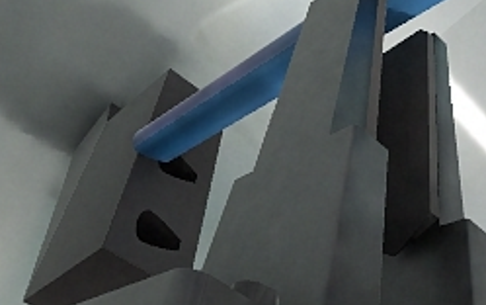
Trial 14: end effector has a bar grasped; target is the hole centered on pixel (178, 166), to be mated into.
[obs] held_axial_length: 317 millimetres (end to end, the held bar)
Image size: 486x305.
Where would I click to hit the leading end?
x=151, y=147
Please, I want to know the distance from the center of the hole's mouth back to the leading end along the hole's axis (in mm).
2.3
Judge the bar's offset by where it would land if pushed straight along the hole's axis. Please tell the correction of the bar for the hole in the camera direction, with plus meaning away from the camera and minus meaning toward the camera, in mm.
+7.0 mm
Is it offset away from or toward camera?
Toward
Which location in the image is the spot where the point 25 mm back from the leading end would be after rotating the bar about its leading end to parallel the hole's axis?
x=203, y=107
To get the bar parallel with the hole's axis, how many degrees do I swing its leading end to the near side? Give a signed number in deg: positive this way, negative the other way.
6
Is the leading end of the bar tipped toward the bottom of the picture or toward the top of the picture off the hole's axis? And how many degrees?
4° up
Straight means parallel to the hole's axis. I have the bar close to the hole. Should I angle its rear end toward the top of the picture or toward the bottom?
Top
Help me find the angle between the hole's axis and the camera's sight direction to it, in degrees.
46
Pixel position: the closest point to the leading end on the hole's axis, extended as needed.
x=182, y=163
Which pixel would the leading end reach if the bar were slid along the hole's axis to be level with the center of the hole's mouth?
x=146, y=151
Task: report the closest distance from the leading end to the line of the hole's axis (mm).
11.9
